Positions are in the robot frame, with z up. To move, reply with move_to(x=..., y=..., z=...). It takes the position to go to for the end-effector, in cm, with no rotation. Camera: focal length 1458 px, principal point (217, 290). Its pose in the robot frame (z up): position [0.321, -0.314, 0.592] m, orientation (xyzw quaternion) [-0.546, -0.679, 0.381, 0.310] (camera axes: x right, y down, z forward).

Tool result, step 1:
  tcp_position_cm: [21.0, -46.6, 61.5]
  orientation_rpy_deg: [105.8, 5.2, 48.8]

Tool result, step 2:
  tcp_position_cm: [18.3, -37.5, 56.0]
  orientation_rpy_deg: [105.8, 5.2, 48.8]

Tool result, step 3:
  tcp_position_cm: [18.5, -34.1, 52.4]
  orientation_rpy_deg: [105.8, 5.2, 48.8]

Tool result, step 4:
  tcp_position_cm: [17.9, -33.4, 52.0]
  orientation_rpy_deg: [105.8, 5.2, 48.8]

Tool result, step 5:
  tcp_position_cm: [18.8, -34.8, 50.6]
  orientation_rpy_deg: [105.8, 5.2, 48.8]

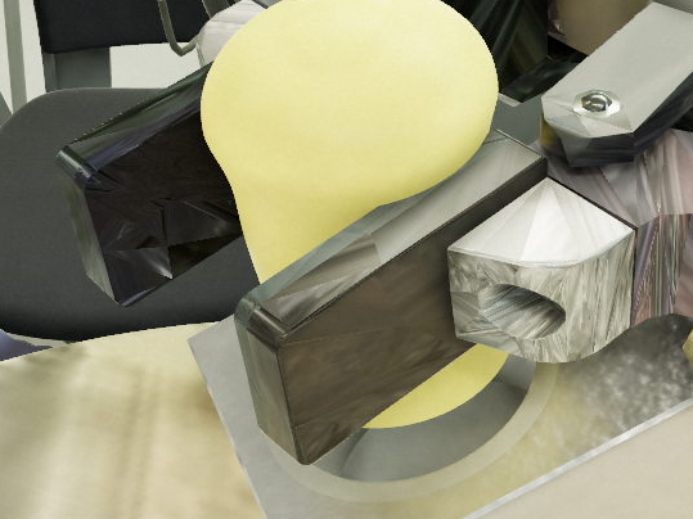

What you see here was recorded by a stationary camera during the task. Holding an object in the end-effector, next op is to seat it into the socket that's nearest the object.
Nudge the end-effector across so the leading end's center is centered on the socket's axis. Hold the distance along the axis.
move_to(x=18.8, y=-34.8, z=50.6)
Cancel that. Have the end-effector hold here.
move_to(x=18.8, y=-34.8, z=50.6)
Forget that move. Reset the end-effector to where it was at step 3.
move_to(x=18.5, y=-34.1, z=52.4)
